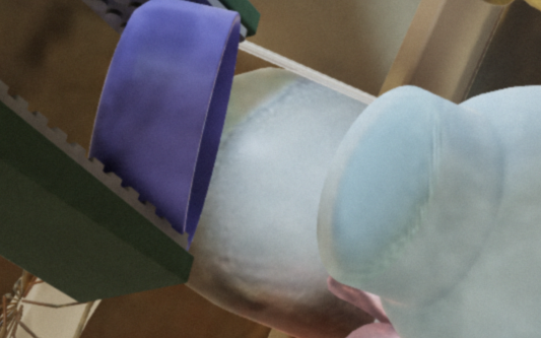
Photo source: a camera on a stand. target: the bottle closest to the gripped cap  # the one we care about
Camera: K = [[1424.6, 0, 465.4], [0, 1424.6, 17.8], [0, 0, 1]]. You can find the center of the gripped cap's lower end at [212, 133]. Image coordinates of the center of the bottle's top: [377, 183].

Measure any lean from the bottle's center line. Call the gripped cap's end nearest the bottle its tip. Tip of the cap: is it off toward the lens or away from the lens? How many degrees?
Toward the lens, 29°
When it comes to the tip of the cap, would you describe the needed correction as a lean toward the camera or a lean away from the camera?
Away
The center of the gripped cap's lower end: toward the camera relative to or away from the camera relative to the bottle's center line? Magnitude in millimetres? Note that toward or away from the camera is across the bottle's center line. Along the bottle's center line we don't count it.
Away, 2.5 mm
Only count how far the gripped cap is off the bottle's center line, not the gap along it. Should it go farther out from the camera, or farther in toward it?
Farther in toward the camera, 2.5 mm.
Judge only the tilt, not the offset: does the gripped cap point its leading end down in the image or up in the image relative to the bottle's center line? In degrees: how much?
Up, 10°
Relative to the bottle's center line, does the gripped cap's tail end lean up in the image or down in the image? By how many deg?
Down, 10°
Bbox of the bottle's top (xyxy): [316, 84, 443, 286]
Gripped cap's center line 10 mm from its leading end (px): [154, 121]
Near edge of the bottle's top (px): [431, 204]
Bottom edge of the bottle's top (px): [338, 283]
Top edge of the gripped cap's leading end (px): [240, 13]
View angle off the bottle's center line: 59°
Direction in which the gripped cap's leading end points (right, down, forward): [0.97, 0.21, 0.08]
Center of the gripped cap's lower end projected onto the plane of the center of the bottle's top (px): [365, 193]
